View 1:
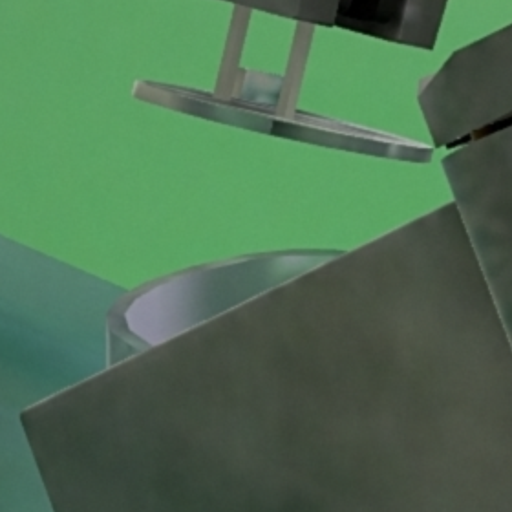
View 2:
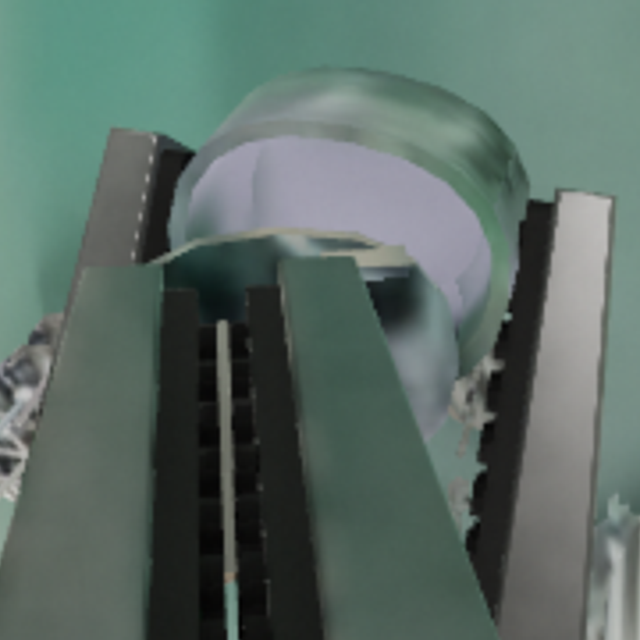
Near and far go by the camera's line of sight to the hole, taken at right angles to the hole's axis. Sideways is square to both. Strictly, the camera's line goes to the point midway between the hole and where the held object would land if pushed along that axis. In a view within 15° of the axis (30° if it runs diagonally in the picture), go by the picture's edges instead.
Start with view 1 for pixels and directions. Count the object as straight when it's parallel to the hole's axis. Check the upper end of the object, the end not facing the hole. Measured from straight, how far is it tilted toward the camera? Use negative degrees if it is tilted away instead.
-15°
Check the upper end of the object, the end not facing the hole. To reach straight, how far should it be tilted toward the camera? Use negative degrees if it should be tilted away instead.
15°
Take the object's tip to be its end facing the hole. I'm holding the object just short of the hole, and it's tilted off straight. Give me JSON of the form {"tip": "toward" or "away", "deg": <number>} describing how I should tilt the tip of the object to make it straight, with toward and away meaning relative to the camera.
{"tip": "away", "deg": 15}
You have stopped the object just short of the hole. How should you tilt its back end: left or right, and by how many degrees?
Left, 13°
